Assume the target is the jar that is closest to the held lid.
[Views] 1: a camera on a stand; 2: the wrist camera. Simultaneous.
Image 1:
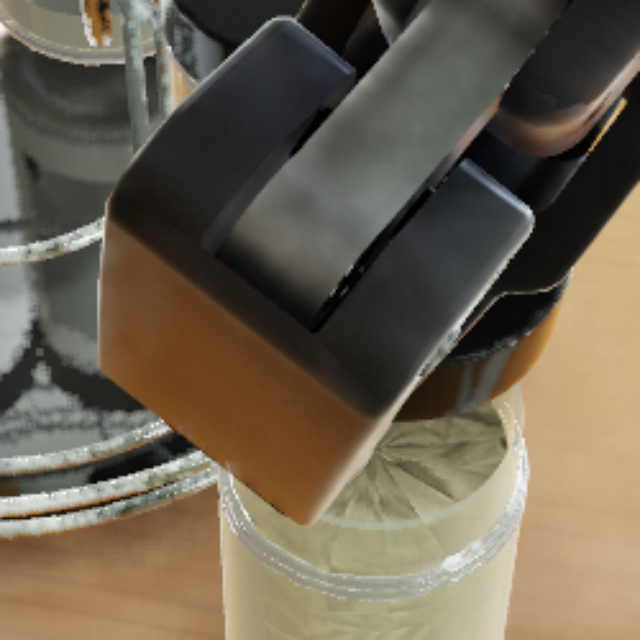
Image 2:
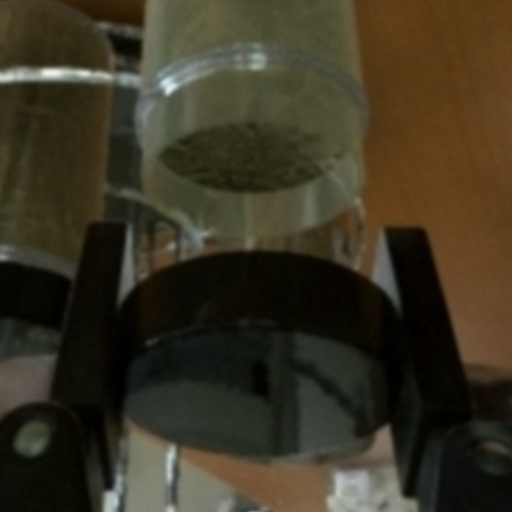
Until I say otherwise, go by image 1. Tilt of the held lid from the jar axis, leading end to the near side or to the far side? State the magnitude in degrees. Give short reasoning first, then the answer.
Leading end at (381, 273)
10 mm back along its center line: (393, 222)
If it were straight, that would be at (384, 219)
The difference has a component of 2.7 px to the near side
At about 6.16 px/mm, that's 2.7 / 6.16 = 0.4 mm
Its tail end leans asin(0.4 / 10) = 2° that way, so its leading end points to the far side
So: Far side, 2°
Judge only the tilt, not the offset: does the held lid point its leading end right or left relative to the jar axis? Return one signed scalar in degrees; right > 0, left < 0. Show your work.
Leading end at (381, 273)
10 mm back along its center line: (393, 222)
If it were straight, that would be at (384, 219)
The difference has a component of 9.3 px right
At about 8.28 px/mm, that's 9.3 / 8.28 = 1.1 mm
Its tail end leans asin(1.1 / 10) = 6° that way, so its leading end points left
So: -6
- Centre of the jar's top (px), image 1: (376, 407)
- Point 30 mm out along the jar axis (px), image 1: (383, 260)
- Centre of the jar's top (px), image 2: (252, 184)
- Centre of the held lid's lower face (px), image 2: (256, 328)
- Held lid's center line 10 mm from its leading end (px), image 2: (257, 387)
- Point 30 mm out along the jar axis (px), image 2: (256, 343)
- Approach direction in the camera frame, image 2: [0.01, -0.82, 0.58]
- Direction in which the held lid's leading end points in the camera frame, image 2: [0.04, -0.74, 0.67]
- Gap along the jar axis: 27.6 mm
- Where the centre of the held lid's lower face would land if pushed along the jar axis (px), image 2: (253, 184)
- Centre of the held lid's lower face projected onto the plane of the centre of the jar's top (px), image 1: (375, 408)
